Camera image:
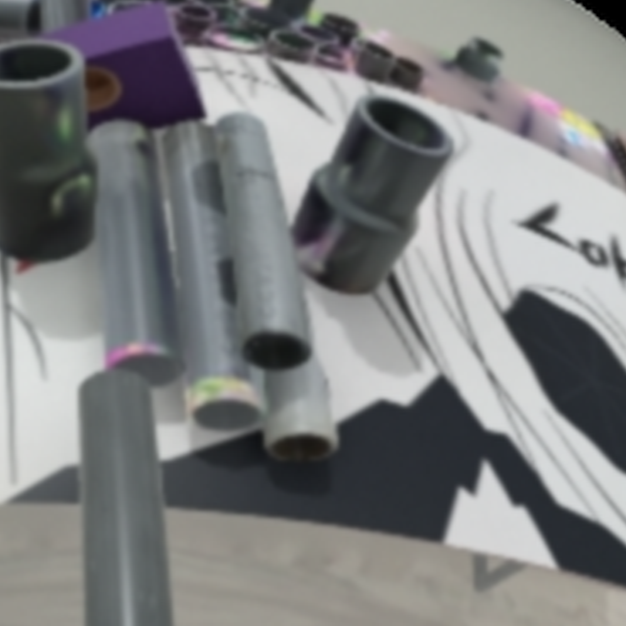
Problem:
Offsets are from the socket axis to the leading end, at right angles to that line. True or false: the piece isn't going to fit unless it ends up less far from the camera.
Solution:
False

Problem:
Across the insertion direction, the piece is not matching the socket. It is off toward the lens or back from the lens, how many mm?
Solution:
Toward the lens, 5.9 mm.

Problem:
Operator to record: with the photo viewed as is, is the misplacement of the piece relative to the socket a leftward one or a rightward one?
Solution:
Rightward

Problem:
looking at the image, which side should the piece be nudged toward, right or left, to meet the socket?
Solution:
left

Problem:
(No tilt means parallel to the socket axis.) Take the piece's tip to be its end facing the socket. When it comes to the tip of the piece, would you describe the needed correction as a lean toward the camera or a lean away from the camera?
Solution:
Toward

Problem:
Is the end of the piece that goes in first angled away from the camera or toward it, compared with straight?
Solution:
away
